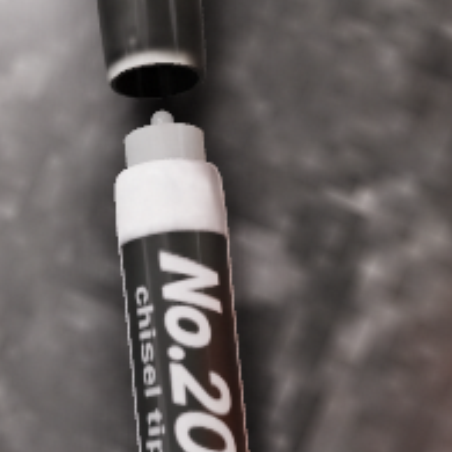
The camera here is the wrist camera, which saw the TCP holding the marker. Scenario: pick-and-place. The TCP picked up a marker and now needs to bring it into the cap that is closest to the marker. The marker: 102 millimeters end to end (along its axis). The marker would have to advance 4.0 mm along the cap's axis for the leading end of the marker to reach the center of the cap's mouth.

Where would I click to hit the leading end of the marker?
(161, 111)

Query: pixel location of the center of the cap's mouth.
(157, 81)

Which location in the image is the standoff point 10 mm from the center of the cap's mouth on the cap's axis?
(163, 145)

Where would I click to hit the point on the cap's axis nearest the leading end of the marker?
(159, 107)

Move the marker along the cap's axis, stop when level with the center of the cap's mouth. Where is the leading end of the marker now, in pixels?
(158, 86)

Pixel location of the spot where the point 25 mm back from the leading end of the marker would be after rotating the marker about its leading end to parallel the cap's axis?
(176, 268)

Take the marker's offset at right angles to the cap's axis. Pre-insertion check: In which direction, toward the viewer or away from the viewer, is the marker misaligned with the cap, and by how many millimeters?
Away from the viewer, 2 mm

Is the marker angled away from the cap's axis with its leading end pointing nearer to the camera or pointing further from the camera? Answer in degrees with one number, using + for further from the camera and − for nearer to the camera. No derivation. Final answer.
1

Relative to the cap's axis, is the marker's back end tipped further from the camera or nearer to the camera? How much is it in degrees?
1° nearer

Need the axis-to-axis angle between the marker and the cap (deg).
1
